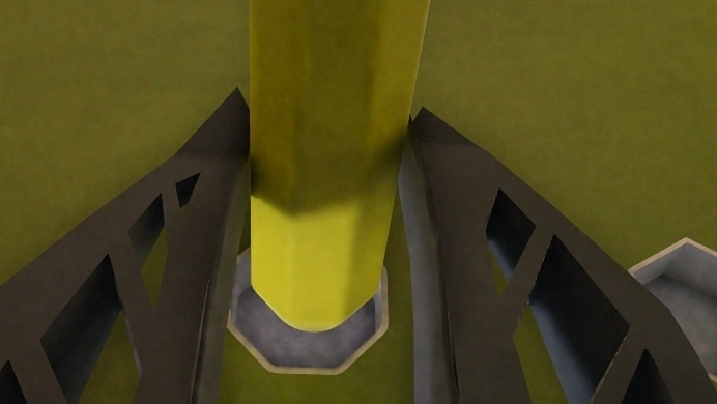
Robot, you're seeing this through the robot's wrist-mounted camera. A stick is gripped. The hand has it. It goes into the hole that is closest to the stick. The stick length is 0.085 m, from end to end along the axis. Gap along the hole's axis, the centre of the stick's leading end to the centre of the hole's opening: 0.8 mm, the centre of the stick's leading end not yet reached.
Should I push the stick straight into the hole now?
No. Tilt the stick's rear end 8° closer to the camera, pivoting on its leading end. Then slide it straight in.
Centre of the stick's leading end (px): [312, 294]
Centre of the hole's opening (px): [307, 295]
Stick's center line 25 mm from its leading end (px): [322, 182]
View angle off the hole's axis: 25°
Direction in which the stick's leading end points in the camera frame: [-0.06, 0.69, 0.72]
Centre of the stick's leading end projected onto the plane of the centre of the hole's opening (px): [312, 297]
